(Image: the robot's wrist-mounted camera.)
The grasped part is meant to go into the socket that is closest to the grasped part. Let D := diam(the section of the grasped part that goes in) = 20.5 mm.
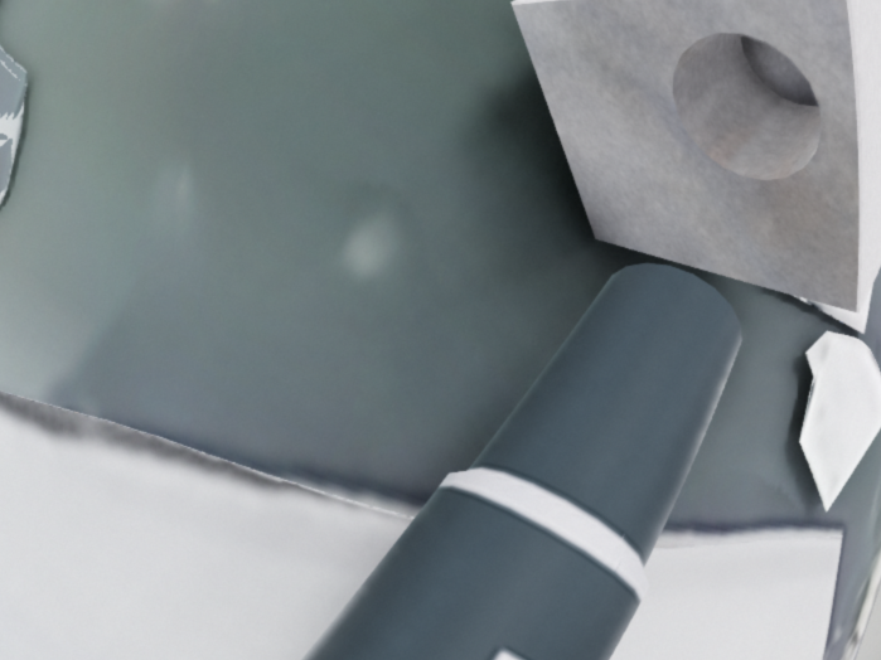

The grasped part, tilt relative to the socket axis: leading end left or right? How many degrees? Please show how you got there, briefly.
Leading end at [669, 321]
30 mm back along its center line: [560, 513]
If it were straight, that would be at [519, 496]
The difference has a component of 34.9 px right
At about 9.06 px/mm, that's 34.9 / 9.06 = 3.9 mm
Its rear end leans asin(3.9 / 30) = 7° that way, so its leading end points left
So: Left, 7°
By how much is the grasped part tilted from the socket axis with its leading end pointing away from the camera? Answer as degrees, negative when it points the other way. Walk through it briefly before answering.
If it were straight, the grasped part would be seen about 61° from end-on
It's seen about 51° from end-on
Its rear end leans 61 - 51 = 10° towards the camera, so its leading end points away from the camera
So: 10
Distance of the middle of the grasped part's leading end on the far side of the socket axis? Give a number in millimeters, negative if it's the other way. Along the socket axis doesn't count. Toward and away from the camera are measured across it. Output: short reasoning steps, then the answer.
Leading end at [669, 321], socket at [743, 110]
Gap along the axis ≈ 26.5 mm
Pushed straight in, it lands at [758, 205]
Its miss has a component of 64.1 px away from the camera
Scale that way ≈ 4.79 px/mm
Offset = 64.1 / 4.79 = 13.4 mm
So: 13.4
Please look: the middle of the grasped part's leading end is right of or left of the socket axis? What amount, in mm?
Right, 10.8 mm
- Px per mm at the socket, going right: 6.9
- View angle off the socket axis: 40°
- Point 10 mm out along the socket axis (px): [710, 145]
